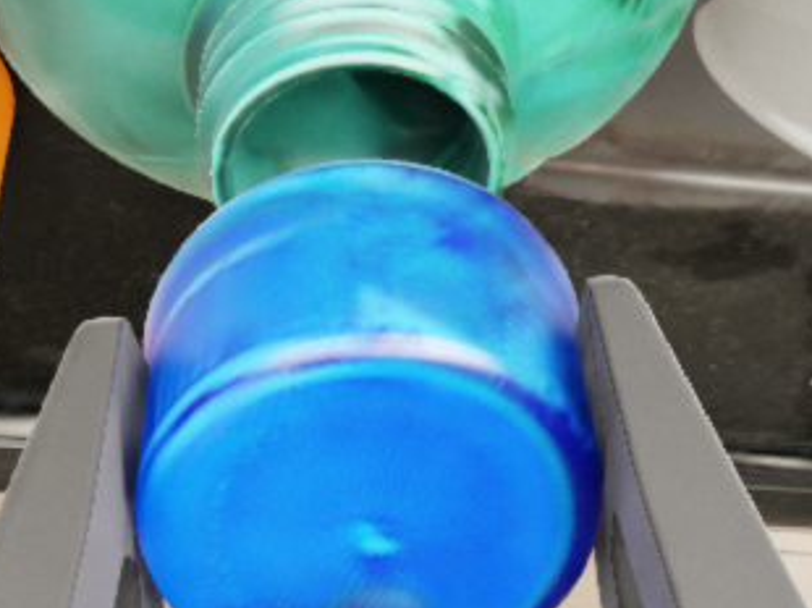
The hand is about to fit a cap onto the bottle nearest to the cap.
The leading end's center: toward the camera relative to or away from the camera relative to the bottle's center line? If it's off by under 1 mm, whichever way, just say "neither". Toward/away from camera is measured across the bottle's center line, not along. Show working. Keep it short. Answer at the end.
Leading end at (363, 336), bottle at (359, 182)
Gap along the axis ≈ 17.3 mm
Pushed straight on, it lands at (356, 197)
Its miss has a component of 15.6 px away from the camera
Scale that way ≈ 8.41 px/mm
Offset = 15.6 / 8.41 = 1.9 mm
=> away
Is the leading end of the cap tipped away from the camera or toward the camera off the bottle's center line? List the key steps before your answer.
If it were straight, the cap would be seen about 46° from end-on
It's seen about 39° from end-on
Its rear end leans 46 - 39 = 7° toward the camera, so its leading end points away from the camera
=> away
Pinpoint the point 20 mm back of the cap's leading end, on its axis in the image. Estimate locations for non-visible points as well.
(372, 530)
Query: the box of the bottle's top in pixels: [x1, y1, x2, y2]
[210, 60, 506, 290]
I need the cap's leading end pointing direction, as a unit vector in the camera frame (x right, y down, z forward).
[-0.06, -0.42, 0.91]
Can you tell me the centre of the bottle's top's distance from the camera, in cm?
12.3 cm
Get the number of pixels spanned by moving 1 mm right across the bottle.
10.9
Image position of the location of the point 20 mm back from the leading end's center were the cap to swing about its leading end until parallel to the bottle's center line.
(375, 554)
